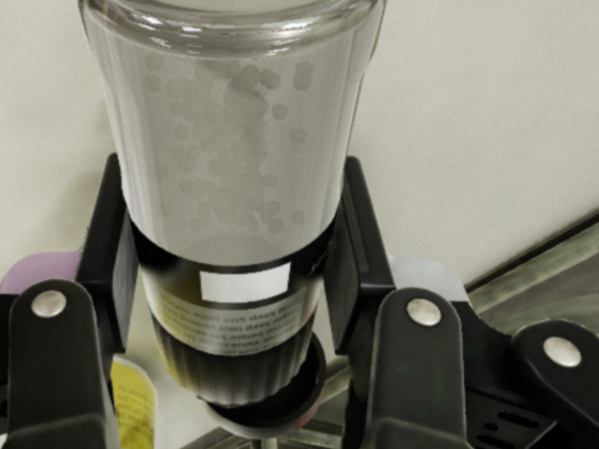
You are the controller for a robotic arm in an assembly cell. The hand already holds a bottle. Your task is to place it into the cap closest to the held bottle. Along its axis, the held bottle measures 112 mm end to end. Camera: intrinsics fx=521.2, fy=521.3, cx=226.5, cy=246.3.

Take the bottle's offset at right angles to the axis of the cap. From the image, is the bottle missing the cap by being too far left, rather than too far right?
Yes
